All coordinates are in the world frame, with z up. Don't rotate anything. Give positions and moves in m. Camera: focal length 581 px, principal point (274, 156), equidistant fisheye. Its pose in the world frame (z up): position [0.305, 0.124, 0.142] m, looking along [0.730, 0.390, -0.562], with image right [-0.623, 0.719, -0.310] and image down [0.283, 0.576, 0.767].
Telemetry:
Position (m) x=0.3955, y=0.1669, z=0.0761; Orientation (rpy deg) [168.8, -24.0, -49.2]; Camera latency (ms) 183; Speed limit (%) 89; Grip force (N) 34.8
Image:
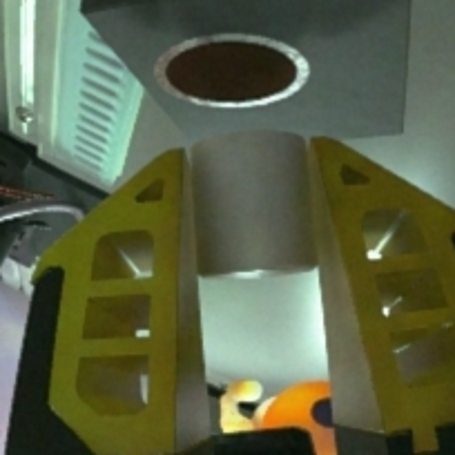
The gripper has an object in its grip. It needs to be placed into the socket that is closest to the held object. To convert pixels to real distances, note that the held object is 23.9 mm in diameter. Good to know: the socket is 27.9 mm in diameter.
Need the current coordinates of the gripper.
x=0.3955, y=0.1669, z=0.0761

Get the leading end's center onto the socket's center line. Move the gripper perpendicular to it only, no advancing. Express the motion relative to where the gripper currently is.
x=-0.0007, y=-0.0042, z=0.0020
